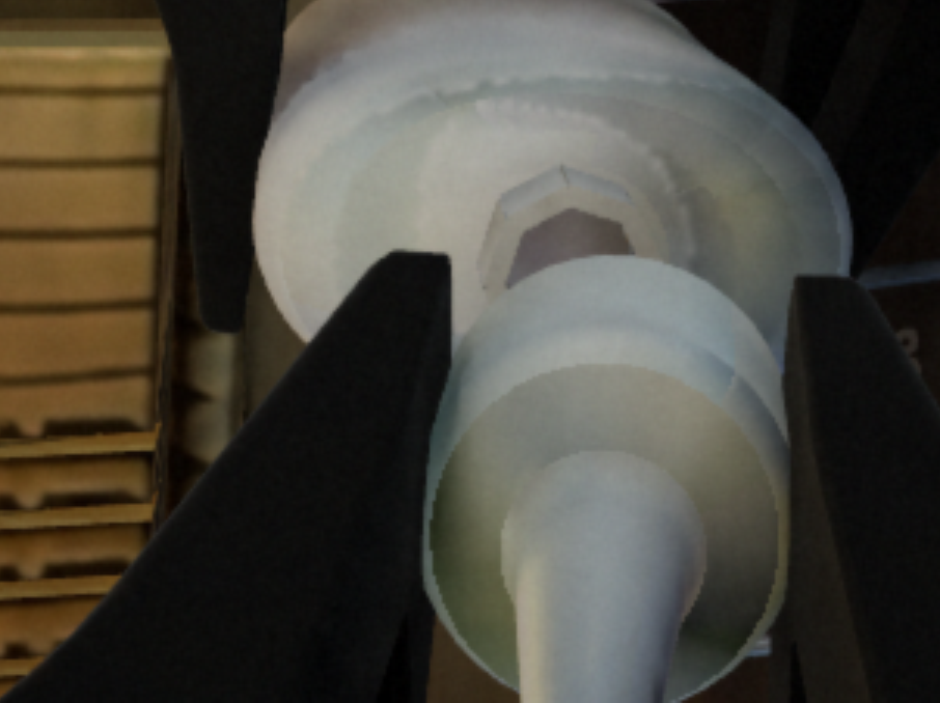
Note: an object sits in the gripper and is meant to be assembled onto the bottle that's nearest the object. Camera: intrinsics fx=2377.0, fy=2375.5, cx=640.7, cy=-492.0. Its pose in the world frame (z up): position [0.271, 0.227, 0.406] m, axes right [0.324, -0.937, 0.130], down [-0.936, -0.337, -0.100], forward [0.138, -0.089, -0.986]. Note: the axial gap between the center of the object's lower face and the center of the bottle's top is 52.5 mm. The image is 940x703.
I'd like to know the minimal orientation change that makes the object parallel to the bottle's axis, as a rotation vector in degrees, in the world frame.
[7, 7, 0]
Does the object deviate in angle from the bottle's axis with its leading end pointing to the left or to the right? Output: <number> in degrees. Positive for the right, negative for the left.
9
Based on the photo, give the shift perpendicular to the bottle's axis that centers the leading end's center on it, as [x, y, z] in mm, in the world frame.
[-2.9, -4.9, 0.0]
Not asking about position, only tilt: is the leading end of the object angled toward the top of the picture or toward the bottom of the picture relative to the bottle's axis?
Up
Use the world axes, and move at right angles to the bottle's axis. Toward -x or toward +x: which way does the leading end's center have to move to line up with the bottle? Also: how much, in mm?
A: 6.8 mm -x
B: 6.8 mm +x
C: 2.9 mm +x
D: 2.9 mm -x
D
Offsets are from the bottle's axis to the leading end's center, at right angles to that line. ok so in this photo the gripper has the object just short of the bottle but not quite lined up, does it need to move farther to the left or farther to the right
farther to the right
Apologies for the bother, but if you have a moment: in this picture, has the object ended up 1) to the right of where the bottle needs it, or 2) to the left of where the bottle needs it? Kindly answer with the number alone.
2
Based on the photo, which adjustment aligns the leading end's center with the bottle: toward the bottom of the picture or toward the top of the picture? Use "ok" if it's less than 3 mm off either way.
Down
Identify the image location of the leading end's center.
x=613, y=433
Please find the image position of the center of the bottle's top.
x=575, y=277
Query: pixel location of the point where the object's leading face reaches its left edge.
x=435, y=430
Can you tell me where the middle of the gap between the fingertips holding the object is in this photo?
x=616, y=369
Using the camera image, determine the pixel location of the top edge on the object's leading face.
x=613, y=254
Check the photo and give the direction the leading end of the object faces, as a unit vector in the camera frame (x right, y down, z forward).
[0.02, 0.01, 1.00]
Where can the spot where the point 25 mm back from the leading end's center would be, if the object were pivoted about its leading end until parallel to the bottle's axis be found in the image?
x=696, y=632
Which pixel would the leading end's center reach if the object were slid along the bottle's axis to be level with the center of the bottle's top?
x=522, y=213
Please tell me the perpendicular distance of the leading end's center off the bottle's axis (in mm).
5.7 mm
